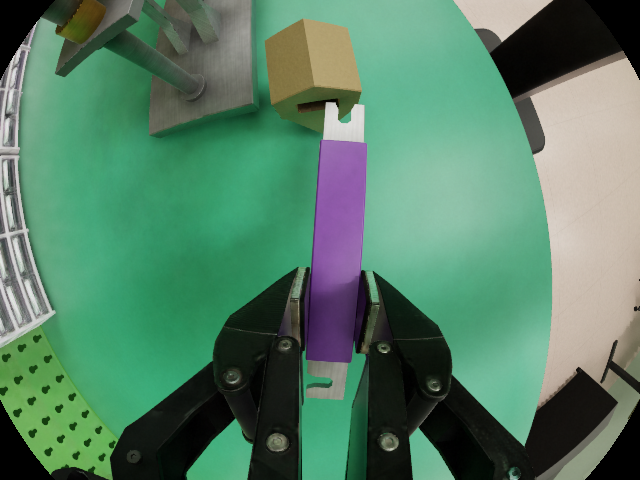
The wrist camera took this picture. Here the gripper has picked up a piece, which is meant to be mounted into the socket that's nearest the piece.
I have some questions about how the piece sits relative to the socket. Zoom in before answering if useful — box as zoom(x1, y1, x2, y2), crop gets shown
zoom(210, 30, 470, 290)
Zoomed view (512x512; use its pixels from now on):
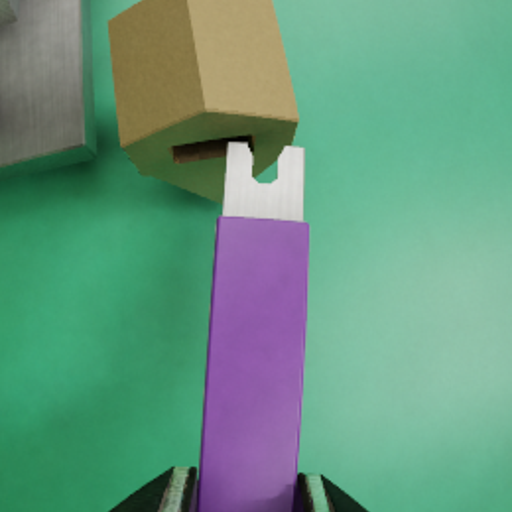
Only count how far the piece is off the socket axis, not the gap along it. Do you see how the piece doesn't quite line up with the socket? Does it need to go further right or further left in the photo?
It needs to go further left.
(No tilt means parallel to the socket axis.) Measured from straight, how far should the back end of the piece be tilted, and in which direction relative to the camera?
11°, away from the camera
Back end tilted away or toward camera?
toward
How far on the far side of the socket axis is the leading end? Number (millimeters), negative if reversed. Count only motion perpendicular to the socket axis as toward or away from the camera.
-11.0
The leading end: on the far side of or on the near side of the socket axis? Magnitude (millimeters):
near side, 11.0 mm
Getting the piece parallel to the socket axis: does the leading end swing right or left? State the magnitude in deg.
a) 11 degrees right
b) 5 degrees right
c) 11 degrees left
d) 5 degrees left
c
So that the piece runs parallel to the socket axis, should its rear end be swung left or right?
right
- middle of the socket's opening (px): (212, 149)
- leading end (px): (265, 147)
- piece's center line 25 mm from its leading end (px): (261, 243)
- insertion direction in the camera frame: [-0.14, -0.98, -0.17]
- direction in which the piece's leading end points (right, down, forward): [0.07, -1.00, 0.00]
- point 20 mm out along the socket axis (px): (223, 220)
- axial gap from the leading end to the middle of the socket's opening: 5.8 mm
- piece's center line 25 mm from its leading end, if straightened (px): (282, 247)
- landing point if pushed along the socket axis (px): (261, 126)
